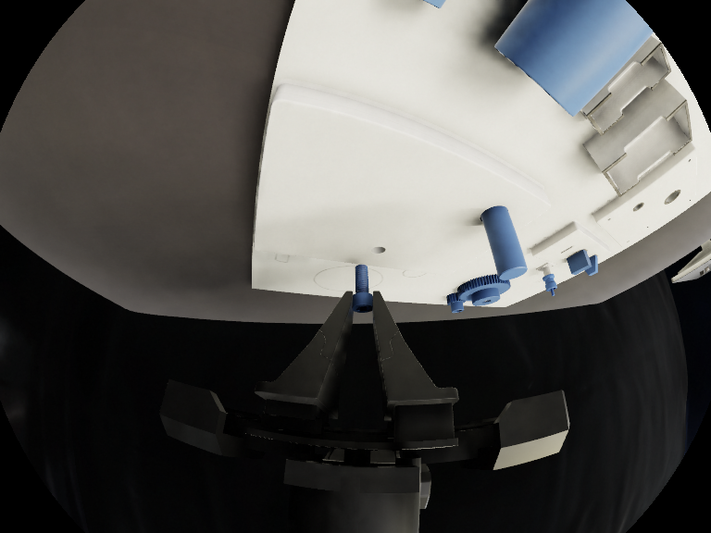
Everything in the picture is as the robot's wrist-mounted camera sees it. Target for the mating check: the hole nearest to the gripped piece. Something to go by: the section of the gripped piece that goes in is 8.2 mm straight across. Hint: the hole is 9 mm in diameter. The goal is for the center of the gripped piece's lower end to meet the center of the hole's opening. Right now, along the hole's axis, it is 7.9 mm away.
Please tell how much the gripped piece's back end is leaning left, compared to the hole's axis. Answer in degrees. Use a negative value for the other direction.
0
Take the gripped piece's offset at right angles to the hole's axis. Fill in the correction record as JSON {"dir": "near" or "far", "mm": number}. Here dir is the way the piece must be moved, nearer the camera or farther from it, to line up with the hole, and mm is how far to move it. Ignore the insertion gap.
{"dir": "near", "mm": 6.9}
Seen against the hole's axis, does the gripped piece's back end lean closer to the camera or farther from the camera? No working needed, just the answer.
Closer
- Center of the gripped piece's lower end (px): [361, 267]
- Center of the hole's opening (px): [378, 250]
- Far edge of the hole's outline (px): [378, 253]
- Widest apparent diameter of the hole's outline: 14 px
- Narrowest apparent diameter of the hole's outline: 7 px
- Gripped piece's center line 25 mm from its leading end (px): [362, 303]
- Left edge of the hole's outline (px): [371, 250]
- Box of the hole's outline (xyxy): [371, 246, 385, 253]
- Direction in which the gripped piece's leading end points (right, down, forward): [-0.02, -0.85, 0.53]
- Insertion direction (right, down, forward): [-0.04, -0.91, 0.42]
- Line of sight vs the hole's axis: 62 degrees
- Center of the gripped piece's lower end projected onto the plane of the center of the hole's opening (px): [360, 256]
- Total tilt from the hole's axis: 7 degrees
